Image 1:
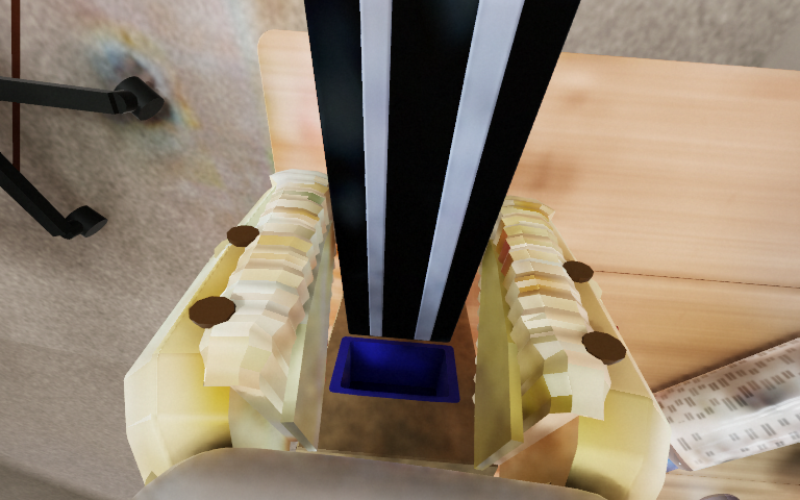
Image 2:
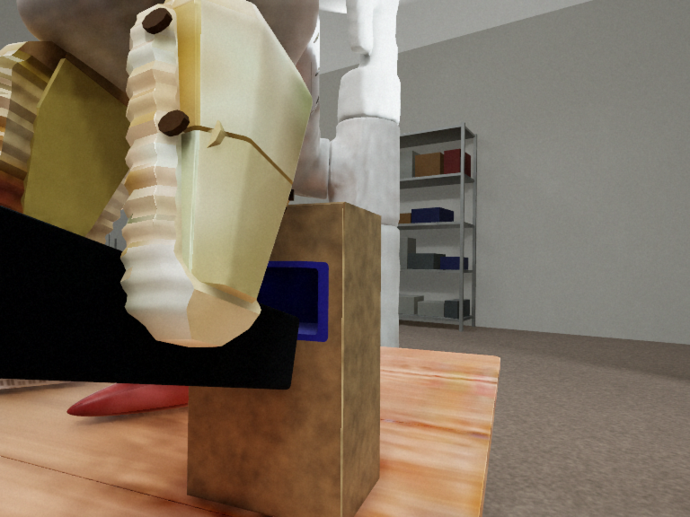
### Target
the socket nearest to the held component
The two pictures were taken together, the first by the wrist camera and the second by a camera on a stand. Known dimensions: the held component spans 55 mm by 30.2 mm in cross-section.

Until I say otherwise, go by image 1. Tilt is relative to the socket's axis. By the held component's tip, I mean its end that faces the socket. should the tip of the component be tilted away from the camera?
no
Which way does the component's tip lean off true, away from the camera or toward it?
Away
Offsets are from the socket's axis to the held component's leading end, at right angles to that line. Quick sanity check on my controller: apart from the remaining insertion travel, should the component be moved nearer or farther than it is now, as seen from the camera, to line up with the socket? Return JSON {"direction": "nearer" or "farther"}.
{"direction": "nearer"}
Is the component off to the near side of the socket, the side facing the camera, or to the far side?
far
